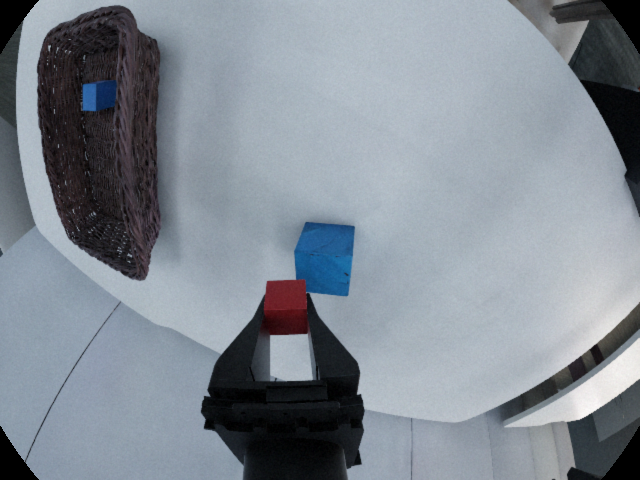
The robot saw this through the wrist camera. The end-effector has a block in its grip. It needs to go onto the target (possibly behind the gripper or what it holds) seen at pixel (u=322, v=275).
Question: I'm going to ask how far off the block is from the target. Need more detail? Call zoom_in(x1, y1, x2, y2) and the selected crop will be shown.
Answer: zoom_in(190, 180, 390, 380)
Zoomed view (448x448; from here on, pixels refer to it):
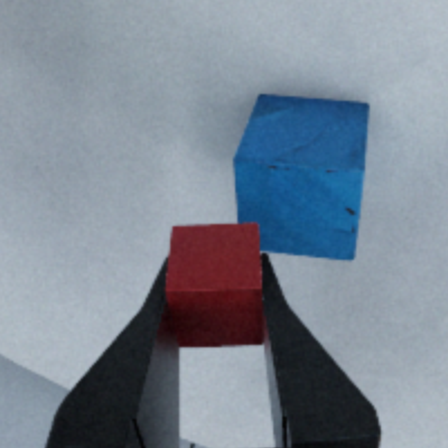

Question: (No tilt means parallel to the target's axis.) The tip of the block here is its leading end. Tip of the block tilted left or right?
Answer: Left

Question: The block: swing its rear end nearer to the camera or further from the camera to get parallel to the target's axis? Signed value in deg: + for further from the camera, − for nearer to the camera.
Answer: 4

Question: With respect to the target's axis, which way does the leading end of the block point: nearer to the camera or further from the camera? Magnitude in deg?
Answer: Further, 4°

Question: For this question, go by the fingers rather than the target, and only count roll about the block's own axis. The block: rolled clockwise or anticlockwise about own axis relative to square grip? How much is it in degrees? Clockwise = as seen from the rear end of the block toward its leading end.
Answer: 0°

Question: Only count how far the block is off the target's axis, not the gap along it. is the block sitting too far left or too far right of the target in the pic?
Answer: too far left

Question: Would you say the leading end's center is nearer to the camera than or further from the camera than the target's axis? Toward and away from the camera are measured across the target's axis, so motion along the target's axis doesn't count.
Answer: Nearer

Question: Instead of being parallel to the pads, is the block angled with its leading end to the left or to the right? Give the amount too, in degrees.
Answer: Left, 1°
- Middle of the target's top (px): (297, 214)
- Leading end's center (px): (218, 254)
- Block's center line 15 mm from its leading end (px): (217, 287)
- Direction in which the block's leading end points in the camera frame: [-0.09, -0.56, 0.82]
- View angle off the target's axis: 43°
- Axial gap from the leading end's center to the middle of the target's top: 35.7 mm
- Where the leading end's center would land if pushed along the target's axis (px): (240, 188)
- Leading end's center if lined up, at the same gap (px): (282, 281)
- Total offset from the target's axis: 24.4 mm
